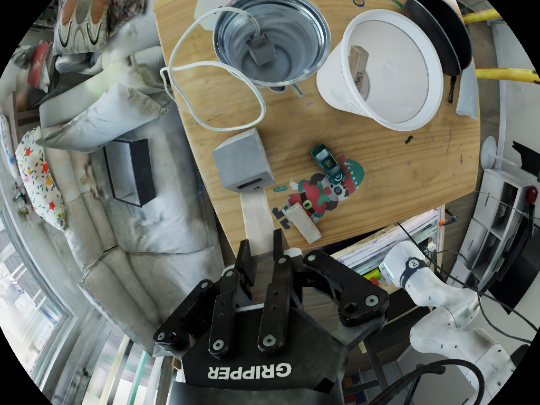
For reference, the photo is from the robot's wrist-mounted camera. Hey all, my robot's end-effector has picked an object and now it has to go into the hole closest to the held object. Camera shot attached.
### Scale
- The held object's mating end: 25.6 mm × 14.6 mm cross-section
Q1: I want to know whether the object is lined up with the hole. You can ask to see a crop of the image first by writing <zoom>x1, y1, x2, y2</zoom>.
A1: <zoom>180, 160, 300, 280</zoom>
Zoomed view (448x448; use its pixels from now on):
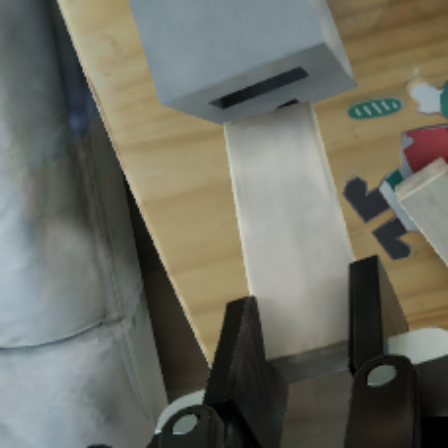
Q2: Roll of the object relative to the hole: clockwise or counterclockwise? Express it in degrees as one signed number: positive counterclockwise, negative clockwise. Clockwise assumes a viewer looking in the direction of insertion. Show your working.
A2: Across its leading end, its midline runs from (229, 139) to (315, 116)
Matched to the hole, that would run from (231, 143) to (313, 111)
So it's rolled about 10° clockwise
=> -10
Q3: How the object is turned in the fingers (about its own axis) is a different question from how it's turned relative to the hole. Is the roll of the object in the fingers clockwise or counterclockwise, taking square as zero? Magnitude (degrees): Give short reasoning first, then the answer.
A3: Across its leading end, its midline runs from (229, 139) to (315, 116)
Square in the fingers, that would run from (231, 144) to (313, 110)
So it's rolled about 11° clockwise
=> clockwise, 11°
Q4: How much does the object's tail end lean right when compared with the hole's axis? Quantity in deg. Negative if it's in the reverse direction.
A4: -5
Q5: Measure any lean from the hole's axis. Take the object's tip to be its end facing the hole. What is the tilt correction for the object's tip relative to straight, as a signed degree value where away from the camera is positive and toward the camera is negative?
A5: -37°
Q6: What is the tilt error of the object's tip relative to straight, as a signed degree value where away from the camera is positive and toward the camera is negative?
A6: +37°
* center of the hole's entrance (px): (260, 88)
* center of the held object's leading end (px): (272, 127)
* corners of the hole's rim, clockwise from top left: (207, 102), (300, 66), (310, 75), (223, 109)
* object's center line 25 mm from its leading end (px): (286, 193)
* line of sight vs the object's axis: 45°
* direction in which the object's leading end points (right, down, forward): [-0.20, -0.72, 0.67]
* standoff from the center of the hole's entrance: 9.3 mm
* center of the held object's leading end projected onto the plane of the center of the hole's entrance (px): (261, 97)
